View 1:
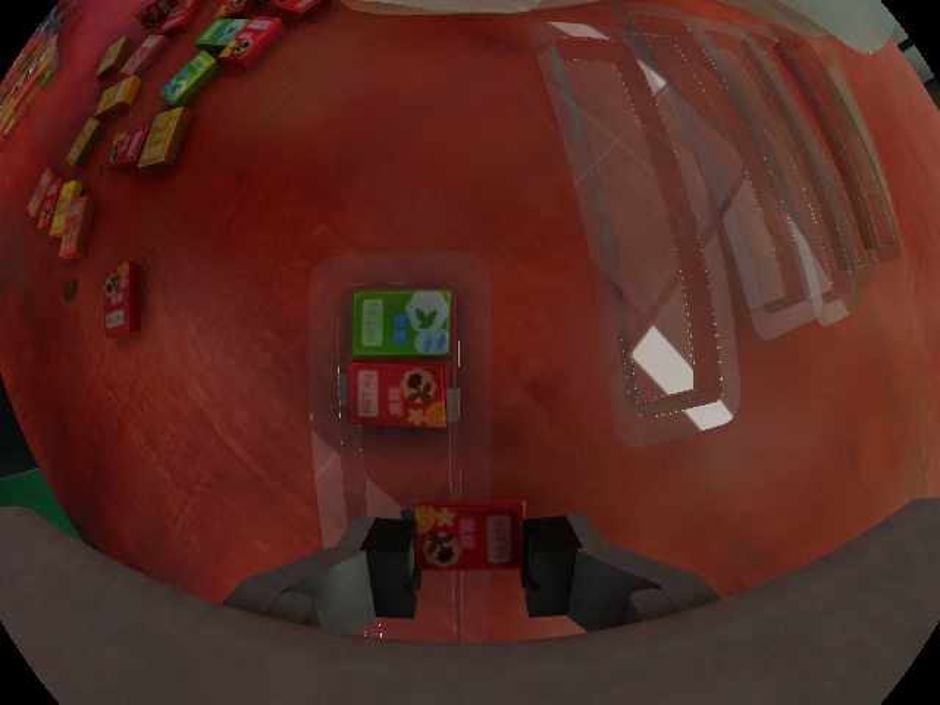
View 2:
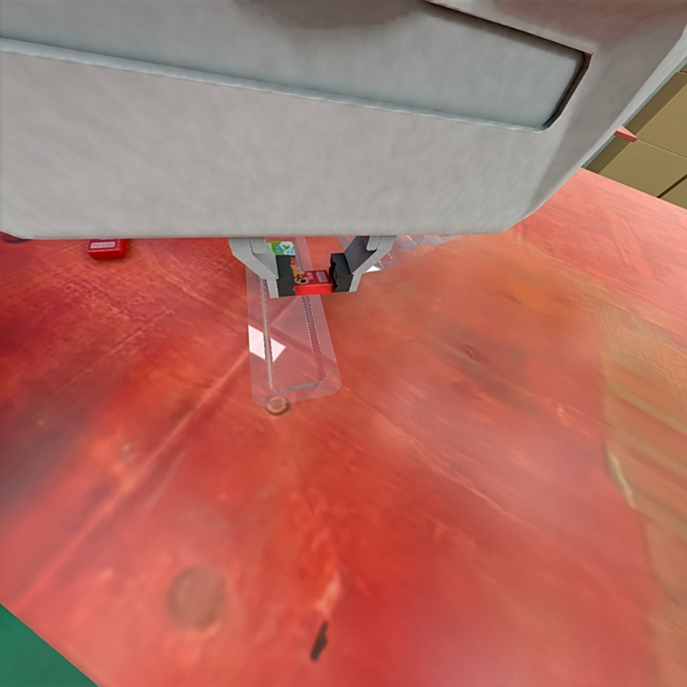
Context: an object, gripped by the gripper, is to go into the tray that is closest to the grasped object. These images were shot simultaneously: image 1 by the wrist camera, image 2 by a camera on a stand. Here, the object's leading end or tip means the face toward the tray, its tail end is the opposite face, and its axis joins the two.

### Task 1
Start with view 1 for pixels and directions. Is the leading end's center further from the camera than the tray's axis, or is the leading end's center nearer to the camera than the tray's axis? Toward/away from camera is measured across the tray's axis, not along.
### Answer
Nearer
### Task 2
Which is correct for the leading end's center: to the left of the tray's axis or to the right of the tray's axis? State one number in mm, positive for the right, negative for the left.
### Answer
+17
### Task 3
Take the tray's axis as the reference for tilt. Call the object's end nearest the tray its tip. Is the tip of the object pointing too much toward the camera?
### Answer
No
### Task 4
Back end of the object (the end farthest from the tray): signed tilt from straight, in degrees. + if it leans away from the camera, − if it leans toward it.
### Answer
-10°
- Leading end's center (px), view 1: [472, 532]
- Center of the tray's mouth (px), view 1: [402, 526]
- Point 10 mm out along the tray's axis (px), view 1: [397, 544]
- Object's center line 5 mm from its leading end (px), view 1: [473, 538]
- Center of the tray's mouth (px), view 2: [285, 295]
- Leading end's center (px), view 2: [312, 286]
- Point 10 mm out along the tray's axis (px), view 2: [284, 284]
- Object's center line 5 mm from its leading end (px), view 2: [312, 280]
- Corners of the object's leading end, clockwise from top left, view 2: [290, 280], [329, 278], [335, 293], [293, 296]
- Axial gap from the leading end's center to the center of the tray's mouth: 5 mm
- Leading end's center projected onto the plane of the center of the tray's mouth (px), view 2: [312, 292]
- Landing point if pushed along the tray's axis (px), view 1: [471, 522]
